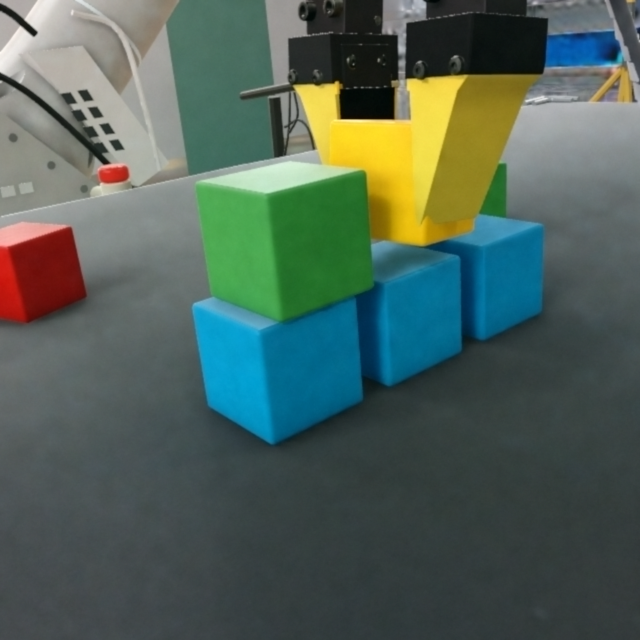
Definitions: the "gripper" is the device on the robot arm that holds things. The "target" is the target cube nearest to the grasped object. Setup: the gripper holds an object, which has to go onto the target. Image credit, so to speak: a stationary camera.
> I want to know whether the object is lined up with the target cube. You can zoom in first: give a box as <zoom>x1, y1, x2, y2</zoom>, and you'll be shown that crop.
<zoom>260, 10, 620, 370</zoom>
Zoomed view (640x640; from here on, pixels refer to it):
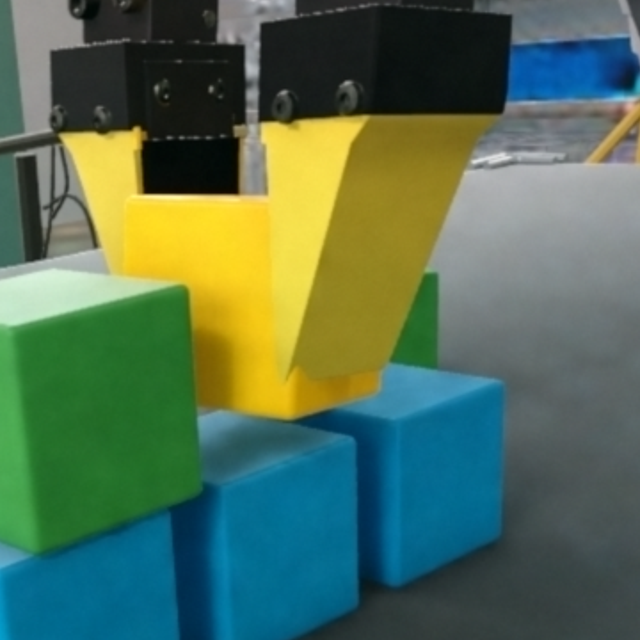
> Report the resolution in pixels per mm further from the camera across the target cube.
1.9
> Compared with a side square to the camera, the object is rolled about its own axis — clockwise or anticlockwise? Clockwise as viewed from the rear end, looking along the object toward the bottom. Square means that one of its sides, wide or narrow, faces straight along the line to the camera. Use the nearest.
clockwise
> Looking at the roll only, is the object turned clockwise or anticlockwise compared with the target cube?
anticlockwise
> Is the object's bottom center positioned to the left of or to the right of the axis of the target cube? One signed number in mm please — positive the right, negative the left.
5.0
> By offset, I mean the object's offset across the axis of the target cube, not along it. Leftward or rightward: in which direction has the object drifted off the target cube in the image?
Rightward
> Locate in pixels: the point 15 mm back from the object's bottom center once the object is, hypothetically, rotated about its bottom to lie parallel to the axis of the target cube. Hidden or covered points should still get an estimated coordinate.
[247, 300]
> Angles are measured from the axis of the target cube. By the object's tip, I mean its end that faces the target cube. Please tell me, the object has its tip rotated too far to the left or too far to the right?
Too far to the left.
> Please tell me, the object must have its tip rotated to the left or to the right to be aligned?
To the right.
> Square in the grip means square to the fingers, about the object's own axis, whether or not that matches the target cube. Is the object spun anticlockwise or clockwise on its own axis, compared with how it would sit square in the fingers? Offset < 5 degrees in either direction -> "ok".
anticlockwise
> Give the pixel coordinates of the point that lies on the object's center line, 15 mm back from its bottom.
[257, 298]
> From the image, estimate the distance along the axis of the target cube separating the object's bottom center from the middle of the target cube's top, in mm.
7.3
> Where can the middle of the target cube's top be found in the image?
[222, 443]
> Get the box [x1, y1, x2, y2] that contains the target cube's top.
[88, 406, 360, 488]
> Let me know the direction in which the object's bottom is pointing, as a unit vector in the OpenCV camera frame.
[-0.02, 0.96, 0.29]
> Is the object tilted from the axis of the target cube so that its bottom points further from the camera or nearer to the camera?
nearer
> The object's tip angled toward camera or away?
toward
